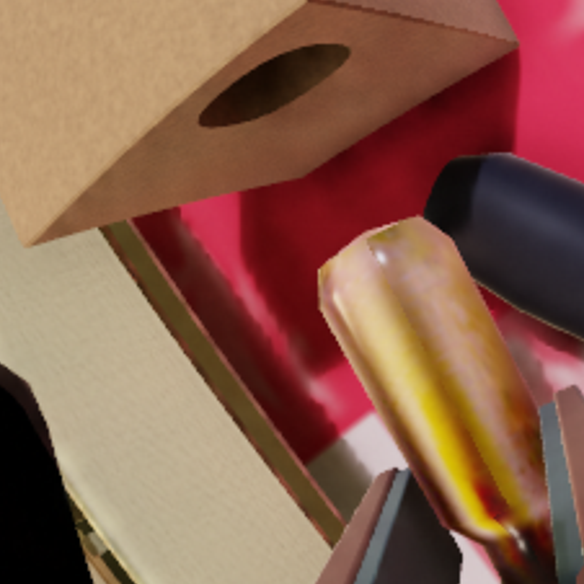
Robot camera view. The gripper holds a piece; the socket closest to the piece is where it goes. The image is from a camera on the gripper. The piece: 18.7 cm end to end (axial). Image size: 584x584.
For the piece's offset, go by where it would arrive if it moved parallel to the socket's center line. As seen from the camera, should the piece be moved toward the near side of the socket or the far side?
near
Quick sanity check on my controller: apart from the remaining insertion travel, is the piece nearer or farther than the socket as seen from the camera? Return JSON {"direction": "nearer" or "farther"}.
{"direction": "farther"}
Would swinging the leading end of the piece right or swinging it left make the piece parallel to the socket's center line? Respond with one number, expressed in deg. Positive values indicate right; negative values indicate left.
1.1
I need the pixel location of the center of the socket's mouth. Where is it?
(274, 86)
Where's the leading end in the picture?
(363, 232)
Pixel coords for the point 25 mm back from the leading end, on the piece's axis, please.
(435, 365)
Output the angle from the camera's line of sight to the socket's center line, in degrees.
72.9
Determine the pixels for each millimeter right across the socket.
6.7
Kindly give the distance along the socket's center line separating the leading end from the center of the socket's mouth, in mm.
25.4
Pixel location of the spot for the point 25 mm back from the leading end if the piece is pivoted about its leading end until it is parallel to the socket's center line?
(433, 366)
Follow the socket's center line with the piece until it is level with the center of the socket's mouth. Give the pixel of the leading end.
(295, 100)
